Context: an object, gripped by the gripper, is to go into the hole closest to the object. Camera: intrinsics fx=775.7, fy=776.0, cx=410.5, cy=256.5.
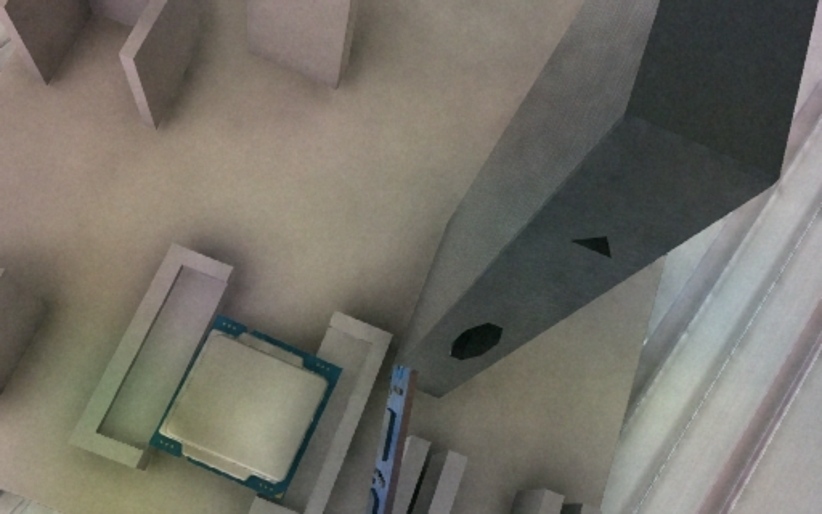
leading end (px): (405, 367)
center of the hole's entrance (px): (473, 343)
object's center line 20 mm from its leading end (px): (384, 477)
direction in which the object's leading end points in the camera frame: [0.19, -0.97, 0.13]
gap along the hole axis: 13 mm
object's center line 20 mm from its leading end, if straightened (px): (364, 473)
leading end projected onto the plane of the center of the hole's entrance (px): (428, 306)
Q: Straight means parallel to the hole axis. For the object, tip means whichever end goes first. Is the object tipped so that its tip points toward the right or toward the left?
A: Its tip points toward the left.
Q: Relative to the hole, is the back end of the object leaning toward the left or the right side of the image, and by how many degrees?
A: Toward the right side, 9.7 degrees
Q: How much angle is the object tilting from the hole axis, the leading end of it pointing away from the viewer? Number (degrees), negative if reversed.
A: -13.2
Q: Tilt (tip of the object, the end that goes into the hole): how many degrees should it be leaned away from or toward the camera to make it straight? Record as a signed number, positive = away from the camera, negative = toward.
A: 13.2°
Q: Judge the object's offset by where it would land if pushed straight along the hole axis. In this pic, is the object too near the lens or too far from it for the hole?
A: Too near
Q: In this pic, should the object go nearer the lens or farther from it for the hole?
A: Farther
